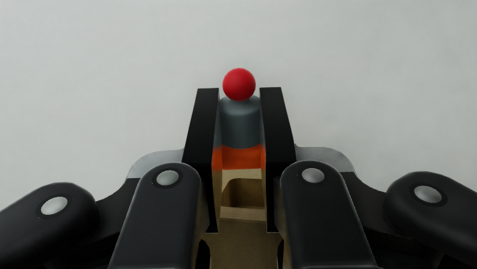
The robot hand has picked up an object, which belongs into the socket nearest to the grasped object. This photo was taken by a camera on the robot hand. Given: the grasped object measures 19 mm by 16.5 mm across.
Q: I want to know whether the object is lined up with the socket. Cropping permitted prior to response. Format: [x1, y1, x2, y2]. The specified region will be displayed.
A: [120, 19, 370, 269]
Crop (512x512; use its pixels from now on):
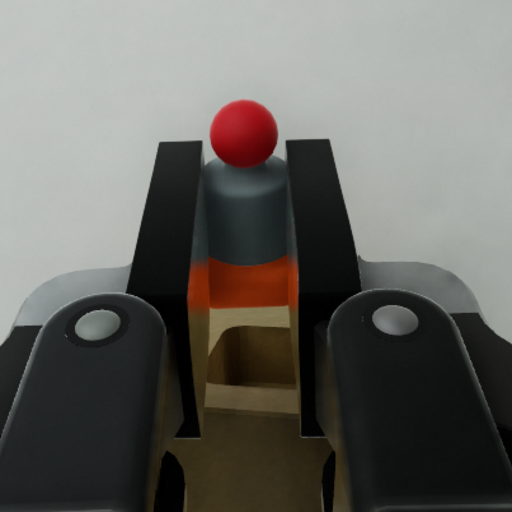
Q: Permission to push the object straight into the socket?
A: Not yet. Tilt the object's tail end 19 degrees away from the camera, pivoting on its leading end. Twist it 12 degrees clockwise, as seen from its tail end. Move the object 4 mm right and 3 mm away from the camera. Then push it straight in.
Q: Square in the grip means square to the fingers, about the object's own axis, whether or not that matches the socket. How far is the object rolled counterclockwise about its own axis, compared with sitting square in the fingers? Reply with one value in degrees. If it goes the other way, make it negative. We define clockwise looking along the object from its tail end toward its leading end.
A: 1
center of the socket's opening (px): [272, 354]
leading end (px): [249, 278]
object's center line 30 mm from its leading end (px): [241, 108]
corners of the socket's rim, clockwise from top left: [227, 324], [340, 330], [331, 392], [192, 382]
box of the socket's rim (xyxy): [192, 324, 340, 392]
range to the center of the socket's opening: 11.6 cm
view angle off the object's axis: 53 degrees
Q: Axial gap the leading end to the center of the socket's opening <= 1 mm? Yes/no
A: no
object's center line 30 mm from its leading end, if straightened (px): [243, 93]
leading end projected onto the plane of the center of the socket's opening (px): [251, 362]
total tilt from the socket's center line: 19 degrees
